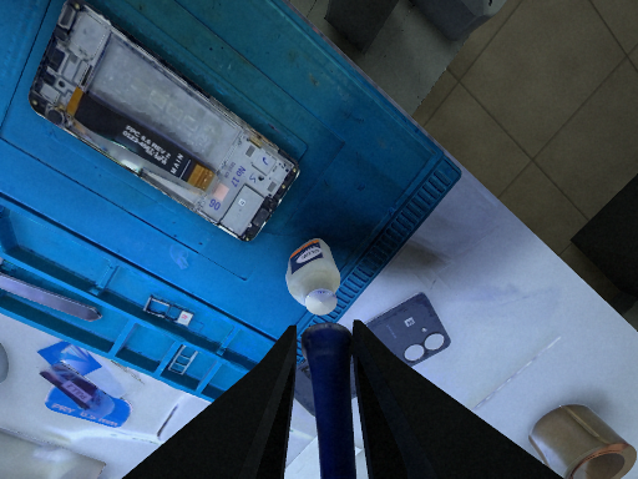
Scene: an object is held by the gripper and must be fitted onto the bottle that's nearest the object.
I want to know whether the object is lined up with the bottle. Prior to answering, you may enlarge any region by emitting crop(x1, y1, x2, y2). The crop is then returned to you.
crop(180, 169, 490, 479)
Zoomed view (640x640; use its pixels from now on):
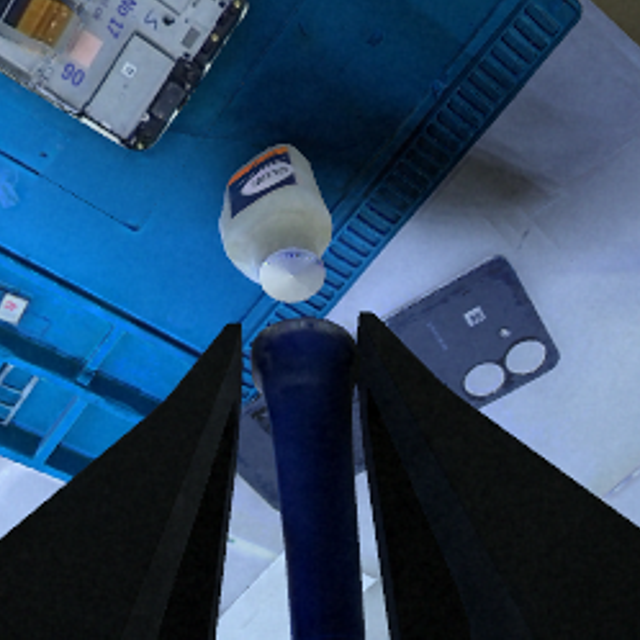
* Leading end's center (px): x=303, y=351
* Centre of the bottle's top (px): x=292, y=276
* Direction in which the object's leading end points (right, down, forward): [-0.05, -0.48, 0.88]
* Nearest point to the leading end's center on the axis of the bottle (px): x=304, y=350

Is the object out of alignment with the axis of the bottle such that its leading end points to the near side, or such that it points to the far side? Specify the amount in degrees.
10.4 degrees to the near side

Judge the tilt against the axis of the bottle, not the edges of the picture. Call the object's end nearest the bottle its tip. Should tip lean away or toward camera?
away

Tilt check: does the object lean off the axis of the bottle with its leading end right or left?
Right

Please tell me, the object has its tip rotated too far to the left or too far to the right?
Too far to the right.
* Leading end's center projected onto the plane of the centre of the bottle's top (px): x=291, y=276
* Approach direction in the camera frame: [-0.08, -0.30, 0.95]

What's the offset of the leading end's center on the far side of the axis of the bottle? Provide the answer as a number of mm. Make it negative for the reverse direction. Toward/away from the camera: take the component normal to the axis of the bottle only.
0.1
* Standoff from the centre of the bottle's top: 28.9 mm
